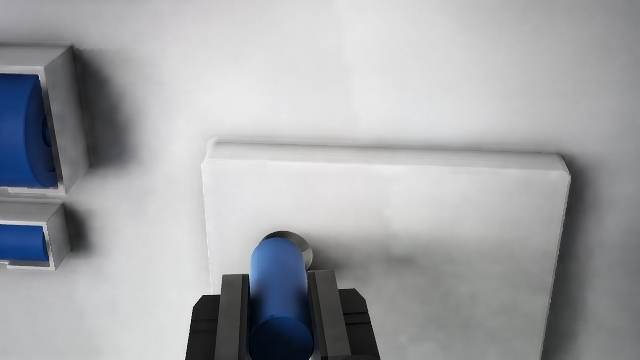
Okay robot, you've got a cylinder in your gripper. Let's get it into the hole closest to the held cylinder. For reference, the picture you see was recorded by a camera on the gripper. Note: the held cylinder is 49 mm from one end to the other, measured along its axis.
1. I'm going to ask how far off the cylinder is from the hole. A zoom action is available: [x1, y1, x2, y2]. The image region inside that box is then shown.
[170, 160, 370, 360]
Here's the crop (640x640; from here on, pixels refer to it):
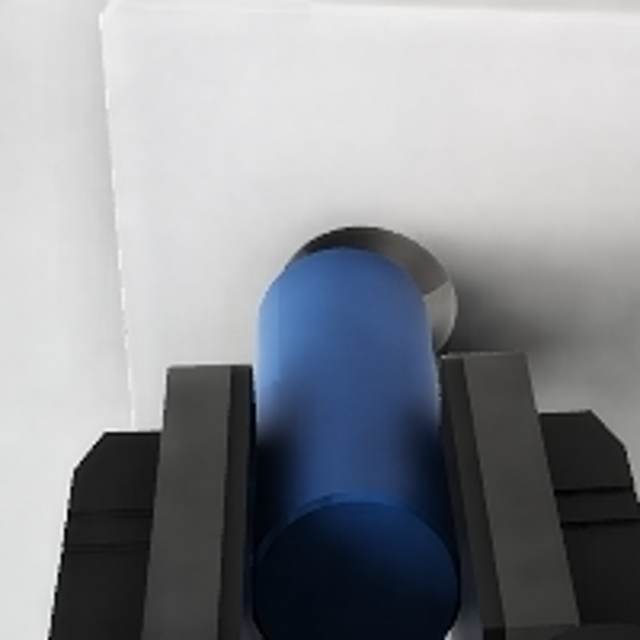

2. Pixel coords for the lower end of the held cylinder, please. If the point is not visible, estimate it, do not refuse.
(342, 325)

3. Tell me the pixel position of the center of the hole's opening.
(366, 304)

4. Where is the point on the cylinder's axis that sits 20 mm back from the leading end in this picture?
(347, 419)

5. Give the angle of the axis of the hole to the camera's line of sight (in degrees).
33

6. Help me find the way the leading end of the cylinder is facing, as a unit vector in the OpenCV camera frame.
[-0.07, -0.30, 0.95]

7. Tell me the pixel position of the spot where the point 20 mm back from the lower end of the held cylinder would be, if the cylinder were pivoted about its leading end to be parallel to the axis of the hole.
(312, 452)

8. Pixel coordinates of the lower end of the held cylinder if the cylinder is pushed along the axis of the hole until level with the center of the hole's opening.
(348, 303)

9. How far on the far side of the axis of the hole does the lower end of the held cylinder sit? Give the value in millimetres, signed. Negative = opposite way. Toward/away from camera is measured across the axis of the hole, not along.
0

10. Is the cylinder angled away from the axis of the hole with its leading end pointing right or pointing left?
Left

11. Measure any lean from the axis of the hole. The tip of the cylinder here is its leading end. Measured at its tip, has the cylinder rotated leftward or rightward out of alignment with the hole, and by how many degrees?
Leftward, 7°

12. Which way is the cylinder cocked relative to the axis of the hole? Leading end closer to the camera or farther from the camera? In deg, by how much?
11° farther

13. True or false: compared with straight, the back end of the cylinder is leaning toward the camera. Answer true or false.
true
